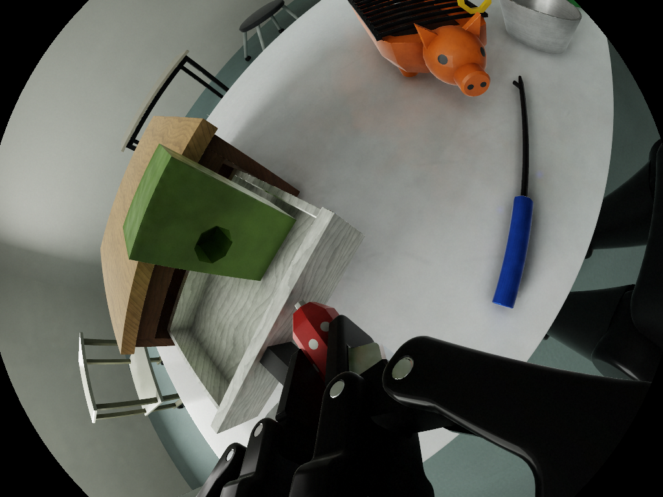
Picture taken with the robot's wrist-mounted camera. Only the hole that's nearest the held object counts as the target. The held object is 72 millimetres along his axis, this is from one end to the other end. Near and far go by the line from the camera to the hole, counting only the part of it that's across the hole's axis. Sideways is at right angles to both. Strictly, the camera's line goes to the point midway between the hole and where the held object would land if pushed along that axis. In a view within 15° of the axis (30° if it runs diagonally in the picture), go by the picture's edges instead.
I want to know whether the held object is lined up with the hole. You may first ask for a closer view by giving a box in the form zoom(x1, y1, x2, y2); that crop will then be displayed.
zoom(170, 190, 370, 390)
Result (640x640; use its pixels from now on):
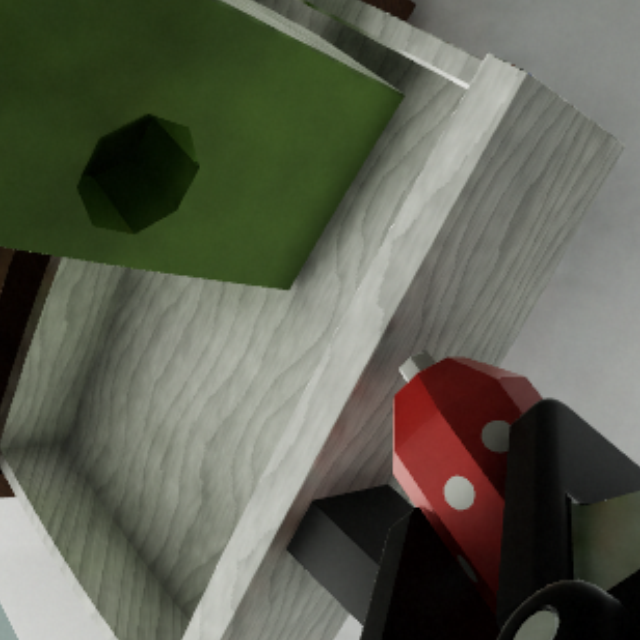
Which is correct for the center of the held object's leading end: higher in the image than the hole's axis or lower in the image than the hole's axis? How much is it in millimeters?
higher, 12 mm
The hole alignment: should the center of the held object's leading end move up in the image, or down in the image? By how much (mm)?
down, 12 mm
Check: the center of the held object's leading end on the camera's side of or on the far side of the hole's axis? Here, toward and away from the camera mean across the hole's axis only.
far side
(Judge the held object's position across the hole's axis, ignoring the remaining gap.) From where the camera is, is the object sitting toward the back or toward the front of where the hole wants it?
back
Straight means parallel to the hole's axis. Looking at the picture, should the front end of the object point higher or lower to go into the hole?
lower
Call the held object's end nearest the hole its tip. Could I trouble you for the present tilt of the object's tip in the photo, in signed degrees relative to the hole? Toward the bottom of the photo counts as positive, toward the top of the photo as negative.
-11.7°
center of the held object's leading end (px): [413, 361]
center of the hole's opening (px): [140, 176]
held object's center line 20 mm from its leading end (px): [491, 469]
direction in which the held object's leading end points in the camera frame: [-0.58, -0.68, 0.45]
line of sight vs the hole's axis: 40.2°
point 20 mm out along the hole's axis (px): [192, 240]
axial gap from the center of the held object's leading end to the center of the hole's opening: 55 mm
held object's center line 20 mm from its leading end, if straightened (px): [511, 448]
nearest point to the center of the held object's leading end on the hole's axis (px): [323, 387]
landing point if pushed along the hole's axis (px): [222, 175]
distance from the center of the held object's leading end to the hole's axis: 18 mm
